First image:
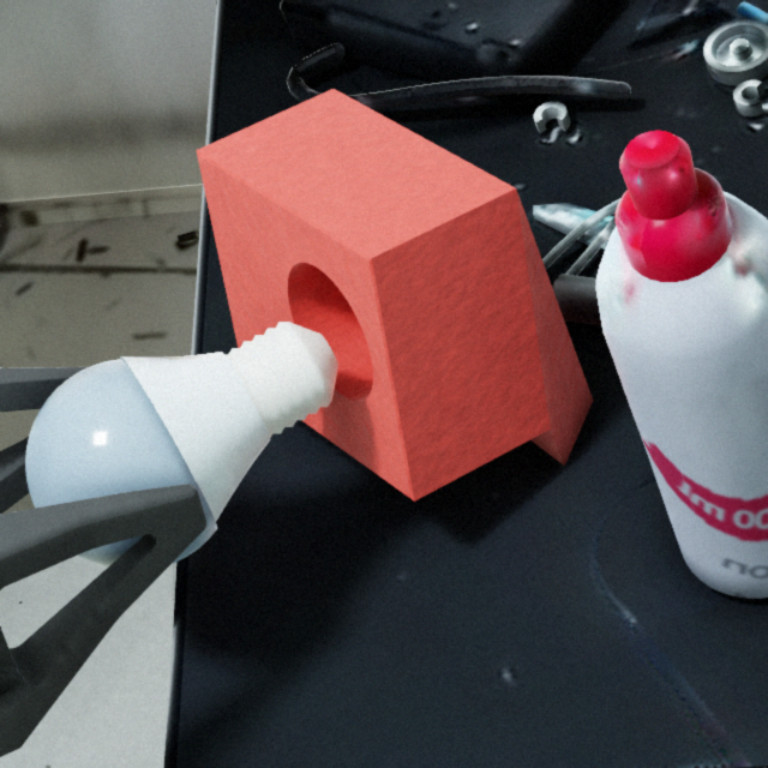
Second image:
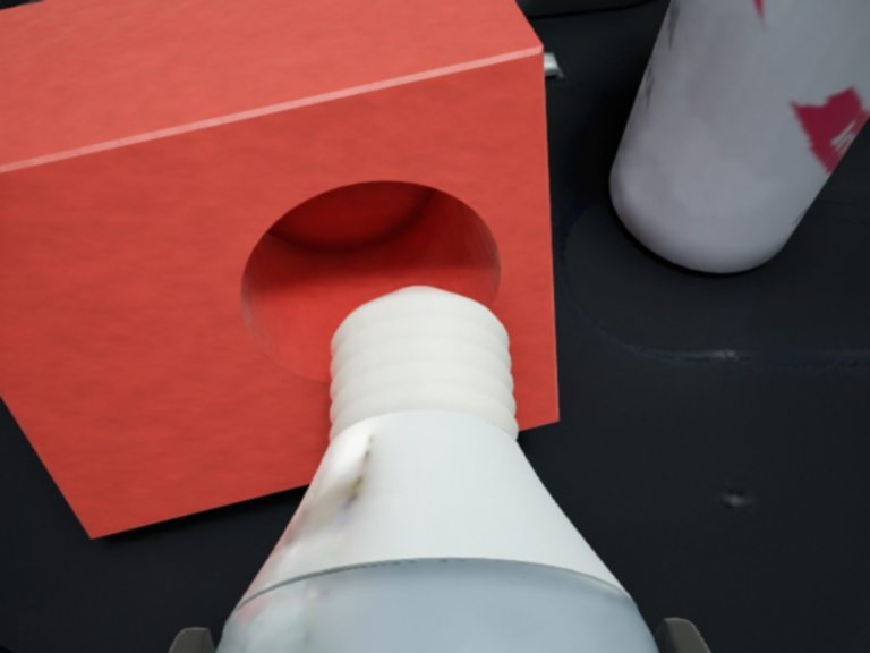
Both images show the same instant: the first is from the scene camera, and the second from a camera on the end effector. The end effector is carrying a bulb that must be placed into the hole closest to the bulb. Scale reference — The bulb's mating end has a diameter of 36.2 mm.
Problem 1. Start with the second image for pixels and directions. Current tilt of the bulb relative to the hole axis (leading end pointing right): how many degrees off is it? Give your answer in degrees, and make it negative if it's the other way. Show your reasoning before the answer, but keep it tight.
Leading end at (418, 305)
50 mm back along its center line: (432, 640)
If it were straight, that would be at (508, 590)
The difference has a component of 88.2 px left
At about 8.48 px/mm, that's 88.2 / 8.48 = 10.4 mm
Its rear end leans asin(10.4 / 50) = 12° that way, so its leading end points right
Final answer: 12
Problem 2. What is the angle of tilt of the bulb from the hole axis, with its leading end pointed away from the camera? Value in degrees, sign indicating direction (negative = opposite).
-11
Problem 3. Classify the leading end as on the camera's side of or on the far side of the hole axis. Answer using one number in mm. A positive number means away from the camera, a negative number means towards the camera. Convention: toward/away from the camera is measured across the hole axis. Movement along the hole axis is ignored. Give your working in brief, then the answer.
The second image: leading end at (418, 305), hole at (373, 291)
The first image: leading end at (329, 349), hole at (329, 332)
Let g be the gap along the axis, d the offset away from the second image's camera, and s the offset to the right in the second image
s ≈ 5.9 mm
In the second image it looks 3.7 mm out along the axis: 0.66 g + 0.75 d - 0.02 s = 3.7
In the first image it looks 4.1 mm across the axis (down is positive): 0.86 d + 0.51 s = 4.1
Solving: g = 4.3 mm, d = 1.3 mm
Final answer: 1.3
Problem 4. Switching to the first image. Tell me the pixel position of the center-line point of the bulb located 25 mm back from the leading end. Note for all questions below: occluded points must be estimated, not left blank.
(247, 396)
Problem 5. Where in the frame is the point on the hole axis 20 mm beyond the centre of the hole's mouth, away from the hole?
(267, 363)
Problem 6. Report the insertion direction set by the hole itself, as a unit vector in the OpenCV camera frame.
[0.81, -0.41, 0.41]
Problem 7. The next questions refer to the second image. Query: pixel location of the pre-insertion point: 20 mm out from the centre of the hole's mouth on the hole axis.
(398, 385)
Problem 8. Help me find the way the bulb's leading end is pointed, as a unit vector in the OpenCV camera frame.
[-0.05, -0.83, 0.56]
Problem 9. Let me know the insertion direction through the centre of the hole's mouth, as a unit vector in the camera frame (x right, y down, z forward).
[-0.22, -0.67, 0.71]
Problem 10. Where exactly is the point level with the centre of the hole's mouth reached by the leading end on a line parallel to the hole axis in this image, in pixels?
(412, 287)
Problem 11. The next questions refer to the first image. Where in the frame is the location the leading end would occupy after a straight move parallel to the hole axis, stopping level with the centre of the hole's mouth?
(342, 343)
